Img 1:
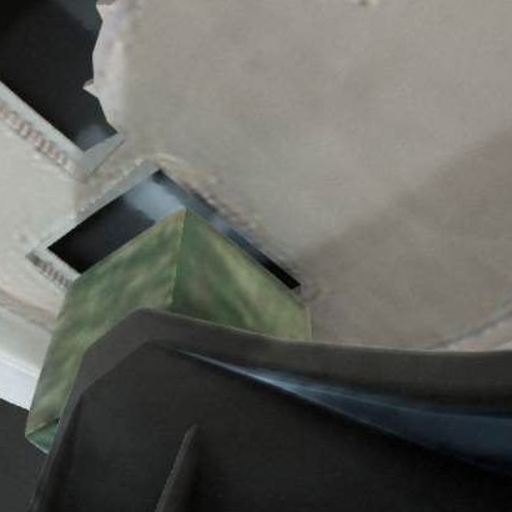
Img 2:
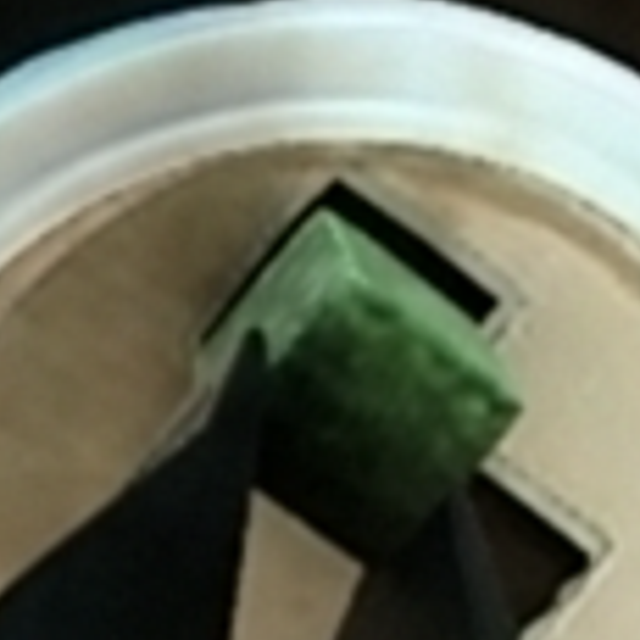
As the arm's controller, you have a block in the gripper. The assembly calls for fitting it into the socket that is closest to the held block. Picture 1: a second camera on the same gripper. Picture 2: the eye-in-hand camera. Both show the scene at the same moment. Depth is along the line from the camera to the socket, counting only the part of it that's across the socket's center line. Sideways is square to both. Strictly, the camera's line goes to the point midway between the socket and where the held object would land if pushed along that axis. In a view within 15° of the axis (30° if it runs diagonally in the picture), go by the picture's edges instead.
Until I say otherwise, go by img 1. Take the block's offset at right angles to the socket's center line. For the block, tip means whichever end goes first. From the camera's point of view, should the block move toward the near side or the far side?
Toward the far side.
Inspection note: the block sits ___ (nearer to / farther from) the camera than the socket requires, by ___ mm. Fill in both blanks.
Nearer to, 1.4 mm
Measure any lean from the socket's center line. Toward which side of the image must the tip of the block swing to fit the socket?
Right
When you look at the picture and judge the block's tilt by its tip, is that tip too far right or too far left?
The tip is too far left.
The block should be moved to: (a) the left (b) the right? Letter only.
a
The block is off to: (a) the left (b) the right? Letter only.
b
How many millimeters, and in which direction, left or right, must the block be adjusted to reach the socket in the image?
4.9 mm, left
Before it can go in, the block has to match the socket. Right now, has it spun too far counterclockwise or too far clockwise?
clockwise
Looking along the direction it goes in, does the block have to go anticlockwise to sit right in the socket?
Yes
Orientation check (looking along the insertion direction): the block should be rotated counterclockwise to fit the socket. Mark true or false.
True
